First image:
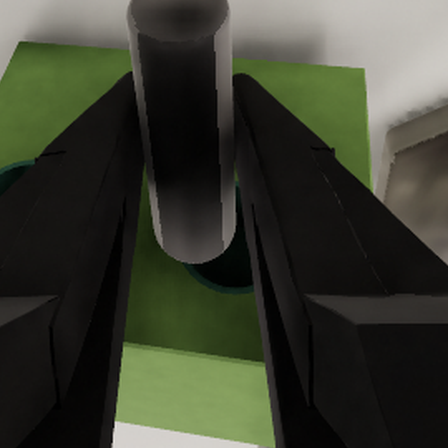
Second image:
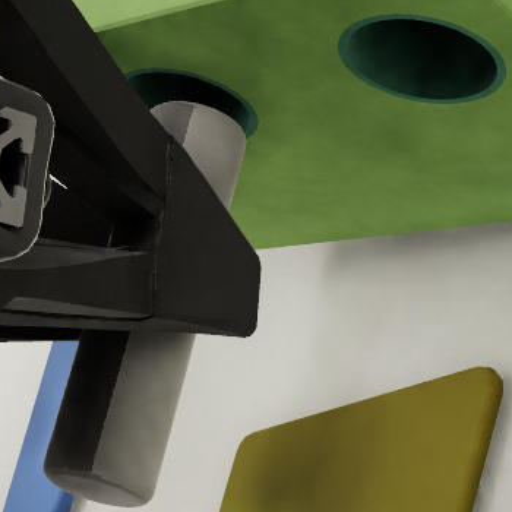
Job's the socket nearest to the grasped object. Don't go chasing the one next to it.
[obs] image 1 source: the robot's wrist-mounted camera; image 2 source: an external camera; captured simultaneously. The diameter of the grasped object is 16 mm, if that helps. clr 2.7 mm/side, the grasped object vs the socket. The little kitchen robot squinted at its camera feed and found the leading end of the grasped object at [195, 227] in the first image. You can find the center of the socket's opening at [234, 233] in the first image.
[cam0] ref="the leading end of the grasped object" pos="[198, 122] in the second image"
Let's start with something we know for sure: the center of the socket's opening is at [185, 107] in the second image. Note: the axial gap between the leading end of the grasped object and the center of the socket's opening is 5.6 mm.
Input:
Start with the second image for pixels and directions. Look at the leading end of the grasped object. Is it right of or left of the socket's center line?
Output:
right
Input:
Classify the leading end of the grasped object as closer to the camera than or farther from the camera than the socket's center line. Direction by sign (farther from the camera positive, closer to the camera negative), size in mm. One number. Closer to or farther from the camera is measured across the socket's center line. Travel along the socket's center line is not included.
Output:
-7
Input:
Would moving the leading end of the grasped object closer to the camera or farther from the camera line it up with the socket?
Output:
farther
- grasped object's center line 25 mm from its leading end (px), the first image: [188, 145]
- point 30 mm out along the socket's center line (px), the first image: [231, 138]
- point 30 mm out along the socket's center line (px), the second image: [136, 278]
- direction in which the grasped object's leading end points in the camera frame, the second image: [0.25, -0.86, 0.44]
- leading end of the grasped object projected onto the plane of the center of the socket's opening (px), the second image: [206, 91]
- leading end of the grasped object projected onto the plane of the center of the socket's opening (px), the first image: [196, 243]
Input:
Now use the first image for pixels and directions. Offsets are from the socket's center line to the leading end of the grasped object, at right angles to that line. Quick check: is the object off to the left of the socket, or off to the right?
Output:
It's off to the left.
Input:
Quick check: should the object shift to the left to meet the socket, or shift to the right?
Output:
It should shift to the right.
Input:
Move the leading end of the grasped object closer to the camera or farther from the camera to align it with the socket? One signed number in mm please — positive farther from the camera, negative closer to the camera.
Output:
+2
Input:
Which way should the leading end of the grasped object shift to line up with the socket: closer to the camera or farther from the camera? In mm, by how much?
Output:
2 mm farther
